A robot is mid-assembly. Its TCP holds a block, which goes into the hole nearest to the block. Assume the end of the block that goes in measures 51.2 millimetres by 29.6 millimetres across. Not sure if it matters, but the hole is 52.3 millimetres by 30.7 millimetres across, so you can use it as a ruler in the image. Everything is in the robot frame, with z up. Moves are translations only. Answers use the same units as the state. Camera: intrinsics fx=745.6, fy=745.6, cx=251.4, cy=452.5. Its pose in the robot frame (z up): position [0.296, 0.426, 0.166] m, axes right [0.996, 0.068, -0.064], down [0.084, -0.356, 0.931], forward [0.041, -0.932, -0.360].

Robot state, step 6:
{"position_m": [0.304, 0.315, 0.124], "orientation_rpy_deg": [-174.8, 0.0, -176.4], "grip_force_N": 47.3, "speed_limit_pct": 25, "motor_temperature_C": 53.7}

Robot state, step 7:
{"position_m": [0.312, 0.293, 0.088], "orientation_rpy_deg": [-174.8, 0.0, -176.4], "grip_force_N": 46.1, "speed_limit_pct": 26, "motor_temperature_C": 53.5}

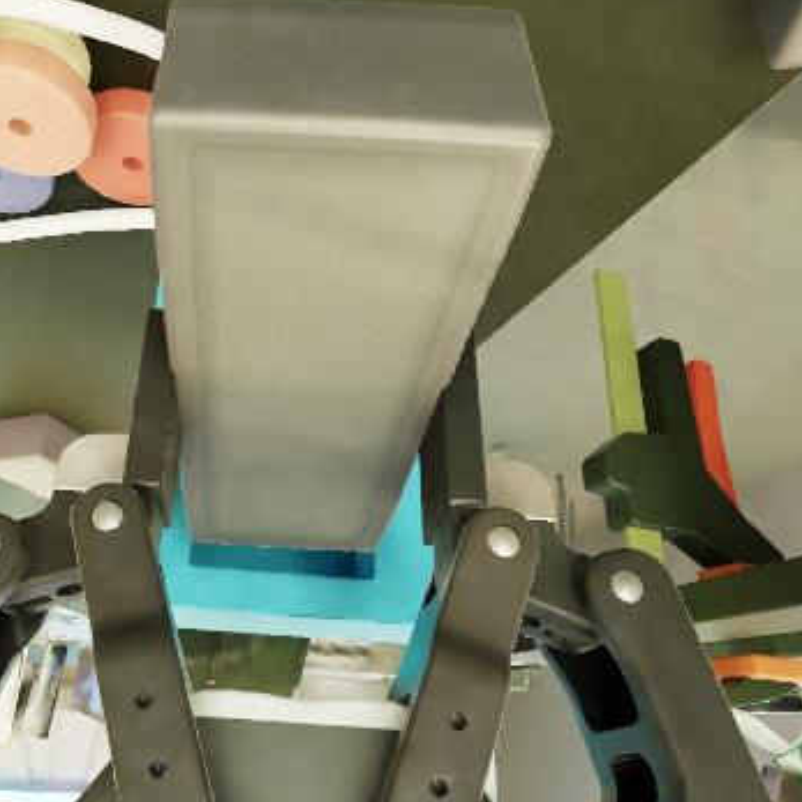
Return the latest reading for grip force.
46.1 N

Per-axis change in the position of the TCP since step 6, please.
[0.008, -0.022, -0.036]

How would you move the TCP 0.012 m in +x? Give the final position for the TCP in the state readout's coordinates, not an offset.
[0.324, 0.293, 0.088]
